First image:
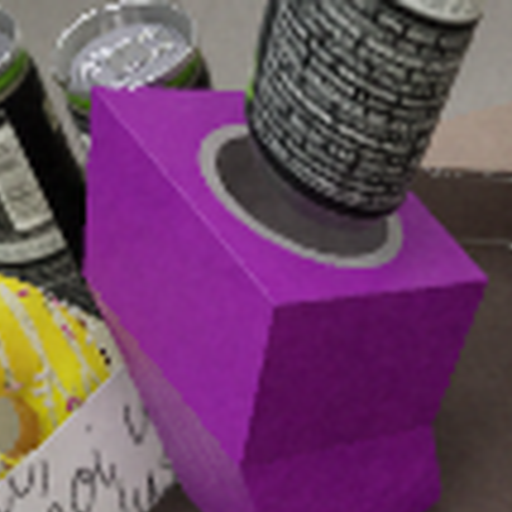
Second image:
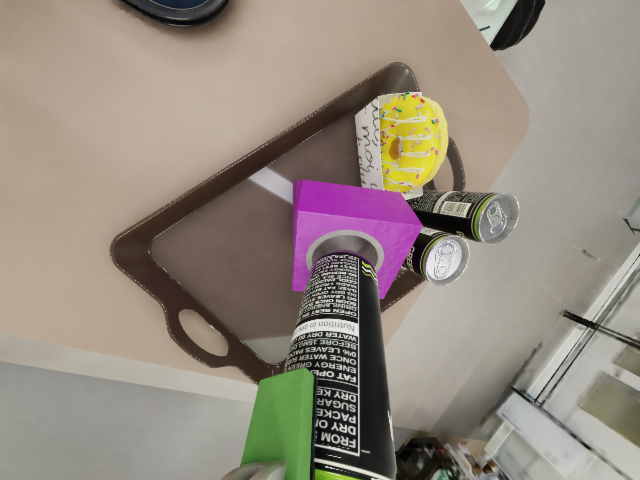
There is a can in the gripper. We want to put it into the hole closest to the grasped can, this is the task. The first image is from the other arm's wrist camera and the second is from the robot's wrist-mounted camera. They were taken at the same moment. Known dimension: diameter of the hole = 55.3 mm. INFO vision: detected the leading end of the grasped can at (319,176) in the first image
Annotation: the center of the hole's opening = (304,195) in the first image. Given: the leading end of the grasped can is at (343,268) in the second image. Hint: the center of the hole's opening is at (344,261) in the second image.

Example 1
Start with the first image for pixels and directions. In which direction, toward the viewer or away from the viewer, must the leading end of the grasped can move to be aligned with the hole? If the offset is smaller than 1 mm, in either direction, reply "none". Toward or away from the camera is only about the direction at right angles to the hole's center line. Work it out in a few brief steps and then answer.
The first image: leading end at (319,176), hole at (304,195)
The second image: leading end at (343,268), hole at (344,261)
Let g be the gap along the axis, d the offset away from the first image's camera, and s the offset to the right in the first image
s ≈ 3.0 mm
In the first image it looks 6.0 mm out along the axis: 0.9 g + 0.44 d = 6.0
In the second image it looks -1.7 mm across the axis (right is positive): 0.5 d - 0.87 s = -1.7
Solving: g = 5.8 mm, d = 1.8 mm
So: Toward

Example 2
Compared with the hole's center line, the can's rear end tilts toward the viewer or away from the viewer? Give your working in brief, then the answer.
If it were straight, the can would be seen about 65° from end-on
It's seen about 59° from end-on
Its rear end leans 65 - 59 = 6° toward the viewer, so its leading end points away from the viewer
So: Toward

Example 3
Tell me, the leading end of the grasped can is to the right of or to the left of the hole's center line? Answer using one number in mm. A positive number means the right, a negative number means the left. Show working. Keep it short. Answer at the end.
Leading end at (319,176), hole at (304,195)
Gap along the axis ≈ 5.8 mm
Pushed straight in, it lands at (314,196)
Its miss has a component of 10.2 px to the right
Scale that way ≈ 3.41 px/mm
Offset = 10.2 / 3.41 = 3.0 mm
So: 3.0

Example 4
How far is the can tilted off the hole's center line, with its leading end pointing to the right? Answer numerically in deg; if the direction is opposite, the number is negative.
-5

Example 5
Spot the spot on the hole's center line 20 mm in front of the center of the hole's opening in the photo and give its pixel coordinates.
(320,123)

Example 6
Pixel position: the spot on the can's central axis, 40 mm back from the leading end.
(365,33)

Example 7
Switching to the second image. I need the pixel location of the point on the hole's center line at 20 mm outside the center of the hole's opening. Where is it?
(346,279)

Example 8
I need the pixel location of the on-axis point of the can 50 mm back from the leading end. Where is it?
(338,324)

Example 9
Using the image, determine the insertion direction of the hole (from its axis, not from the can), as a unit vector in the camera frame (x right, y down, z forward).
[0.02, -0.62, 0.78]

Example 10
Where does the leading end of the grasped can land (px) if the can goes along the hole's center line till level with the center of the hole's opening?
(342,263)

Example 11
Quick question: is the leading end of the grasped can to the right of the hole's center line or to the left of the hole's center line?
Left

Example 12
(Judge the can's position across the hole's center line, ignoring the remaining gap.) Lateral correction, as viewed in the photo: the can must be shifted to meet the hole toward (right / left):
Right
